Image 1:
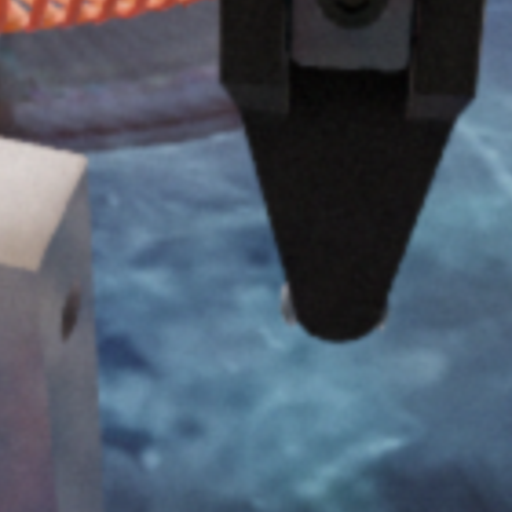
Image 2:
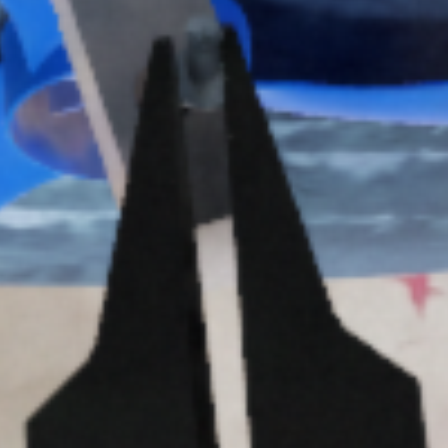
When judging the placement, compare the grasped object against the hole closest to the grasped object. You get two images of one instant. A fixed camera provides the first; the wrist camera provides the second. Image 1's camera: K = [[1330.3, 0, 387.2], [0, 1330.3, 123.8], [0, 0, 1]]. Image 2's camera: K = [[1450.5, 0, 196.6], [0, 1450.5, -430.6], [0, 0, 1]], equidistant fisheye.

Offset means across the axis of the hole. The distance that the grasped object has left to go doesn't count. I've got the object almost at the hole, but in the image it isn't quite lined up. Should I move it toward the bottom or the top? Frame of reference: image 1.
bottom

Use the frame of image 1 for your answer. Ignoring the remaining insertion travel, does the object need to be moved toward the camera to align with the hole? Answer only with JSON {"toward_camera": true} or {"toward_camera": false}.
{"toward_camera": false}
